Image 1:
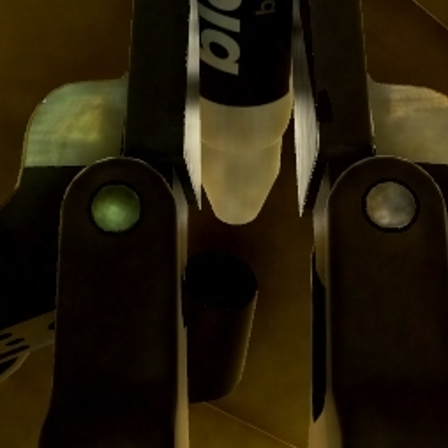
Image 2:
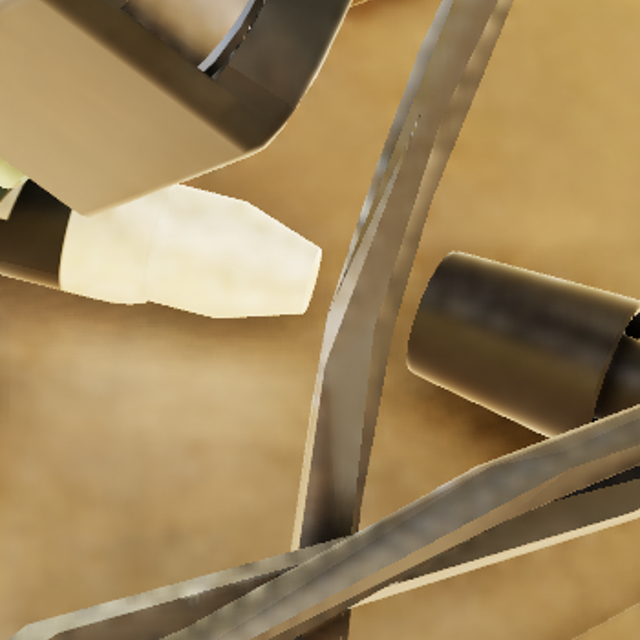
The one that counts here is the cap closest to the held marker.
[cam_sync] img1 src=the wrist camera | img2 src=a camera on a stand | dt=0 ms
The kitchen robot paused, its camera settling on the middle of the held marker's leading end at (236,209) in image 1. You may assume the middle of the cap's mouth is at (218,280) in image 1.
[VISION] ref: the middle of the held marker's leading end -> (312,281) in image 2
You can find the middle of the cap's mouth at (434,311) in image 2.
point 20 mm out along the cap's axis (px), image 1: (240,199)
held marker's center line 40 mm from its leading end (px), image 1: (243,12)
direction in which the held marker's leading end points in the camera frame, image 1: [-0.05, 0.82, 0.57]
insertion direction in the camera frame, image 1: [-0.22, 0.82, 0.53]
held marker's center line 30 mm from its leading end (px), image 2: (71,218)
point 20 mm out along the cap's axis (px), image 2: (280,255)
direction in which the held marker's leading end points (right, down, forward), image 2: [0.97, 0.25, -0.04]
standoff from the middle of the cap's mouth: 15.8 mm
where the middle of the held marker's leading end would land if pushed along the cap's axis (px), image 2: (432,325)
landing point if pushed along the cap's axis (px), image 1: (219,271)
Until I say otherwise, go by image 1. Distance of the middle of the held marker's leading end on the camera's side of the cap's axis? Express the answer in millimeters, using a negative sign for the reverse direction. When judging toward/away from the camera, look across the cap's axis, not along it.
-2.3
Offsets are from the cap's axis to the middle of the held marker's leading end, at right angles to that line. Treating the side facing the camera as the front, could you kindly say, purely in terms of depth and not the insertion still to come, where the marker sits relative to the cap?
Behind it
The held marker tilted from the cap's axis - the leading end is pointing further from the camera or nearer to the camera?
further
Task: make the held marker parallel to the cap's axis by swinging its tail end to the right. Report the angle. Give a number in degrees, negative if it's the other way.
9.6
